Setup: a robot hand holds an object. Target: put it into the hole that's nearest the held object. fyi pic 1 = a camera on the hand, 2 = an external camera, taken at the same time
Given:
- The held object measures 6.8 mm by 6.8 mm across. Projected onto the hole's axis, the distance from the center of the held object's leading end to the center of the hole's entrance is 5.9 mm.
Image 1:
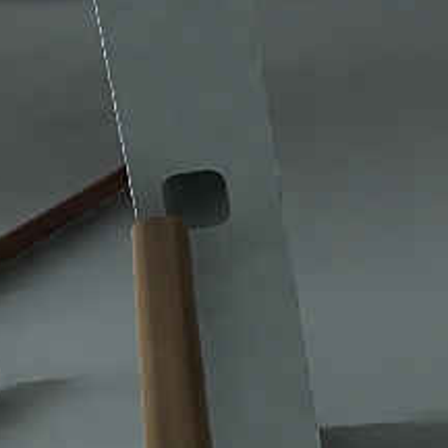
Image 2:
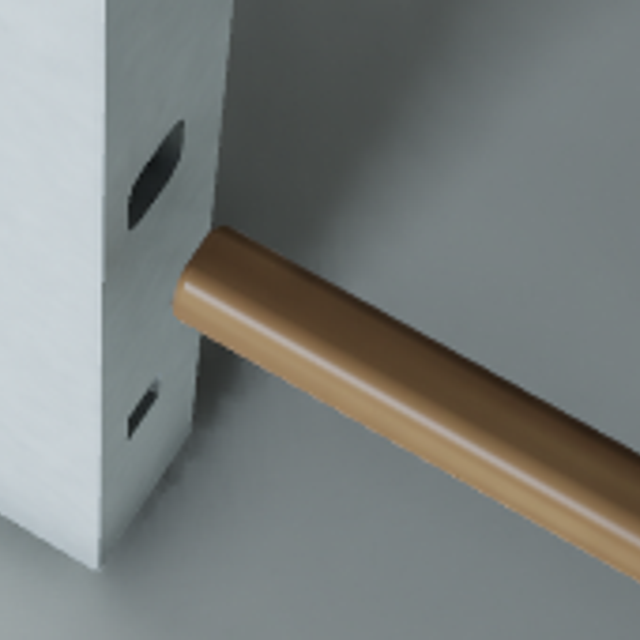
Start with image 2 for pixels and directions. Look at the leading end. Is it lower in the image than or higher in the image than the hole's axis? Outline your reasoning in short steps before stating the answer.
Leading end at (191, 266), hole at (155, 175)
Gap along the axis ≈ 5.9 mm
Pushed straight in, it lands at (123, 228)
Its miss has a component of 62.5 px toward the bottom of the picture
Scale that way ≈ 13.45 px/mm
Offset = 62.5 / 13.45 = 4.6 mm
Answer: lower

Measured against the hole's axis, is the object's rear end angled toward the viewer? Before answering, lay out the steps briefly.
If it were straight, the object would be seen about 78° from end-on
It's seen about 82° from end-on
Its rear end leans 82 - 78 = 4° away from the viewer, so its leading end points toward the viewer
Answer: no

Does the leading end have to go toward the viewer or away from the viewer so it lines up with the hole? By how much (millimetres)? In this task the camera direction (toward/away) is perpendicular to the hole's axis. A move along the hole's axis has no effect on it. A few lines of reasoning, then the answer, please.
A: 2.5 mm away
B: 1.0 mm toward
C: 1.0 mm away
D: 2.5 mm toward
Image 2: leading end at (191, 266), hole at (155, 175)
Image 1: leading end at (161, 236), hole at (196, 200)
Let g be the gap along the axis, d the offset away from image 2's camera, and s the offset downward in image 2
s ≈ 4.6 mm
In image 2 it looks 5.5 mm out along the axis: 0.97 g + 0.24 d = 5.5
In image 1 it looks 4.1 mm out along the axis: 0.47 g + 0.76 d + 0.45 s = 4.1
Solving: g = 5.9 mm, d = -1.0 mm
Answer: C
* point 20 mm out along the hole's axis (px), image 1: (202, 282)
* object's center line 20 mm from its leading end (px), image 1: (169, 334)
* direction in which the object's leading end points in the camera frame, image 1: [0.04, -0.49, 0.87]
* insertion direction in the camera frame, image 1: [0.08, -0.43, 0.90]
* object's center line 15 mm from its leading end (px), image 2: (373, 368)
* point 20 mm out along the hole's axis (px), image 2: (395, 303)
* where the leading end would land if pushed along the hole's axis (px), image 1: (160, 213)

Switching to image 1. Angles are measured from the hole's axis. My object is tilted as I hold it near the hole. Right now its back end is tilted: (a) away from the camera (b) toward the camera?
a

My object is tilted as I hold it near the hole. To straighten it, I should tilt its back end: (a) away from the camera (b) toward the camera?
b
